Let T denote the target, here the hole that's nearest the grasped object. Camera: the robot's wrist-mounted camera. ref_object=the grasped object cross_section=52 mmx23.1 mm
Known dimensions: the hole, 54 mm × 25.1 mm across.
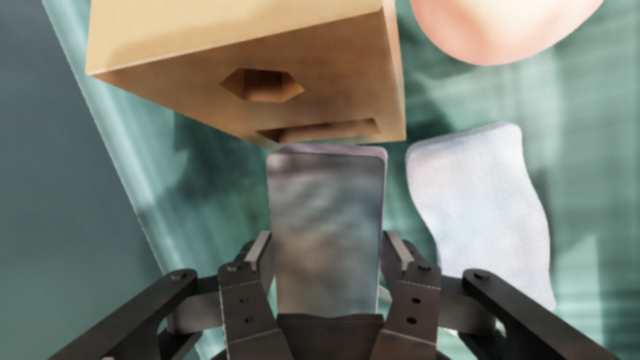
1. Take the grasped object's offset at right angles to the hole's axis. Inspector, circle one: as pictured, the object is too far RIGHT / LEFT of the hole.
Right
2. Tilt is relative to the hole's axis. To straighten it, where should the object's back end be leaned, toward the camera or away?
It should be leaned toward the camera.
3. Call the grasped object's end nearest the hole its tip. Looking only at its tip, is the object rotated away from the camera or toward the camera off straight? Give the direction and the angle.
Toward the camera, 26°
